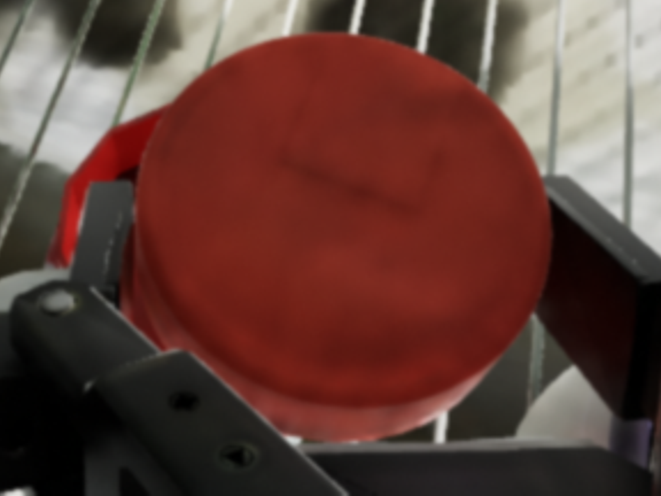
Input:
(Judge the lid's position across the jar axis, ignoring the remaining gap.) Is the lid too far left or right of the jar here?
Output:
right

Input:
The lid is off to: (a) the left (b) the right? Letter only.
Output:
b

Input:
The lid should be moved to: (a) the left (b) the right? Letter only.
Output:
a

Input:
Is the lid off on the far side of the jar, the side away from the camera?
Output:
No

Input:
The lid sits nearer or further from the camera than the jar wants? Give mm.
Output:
Nearer, 10 mm.

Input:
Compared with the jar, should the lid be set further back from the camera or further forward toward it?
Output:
Further back
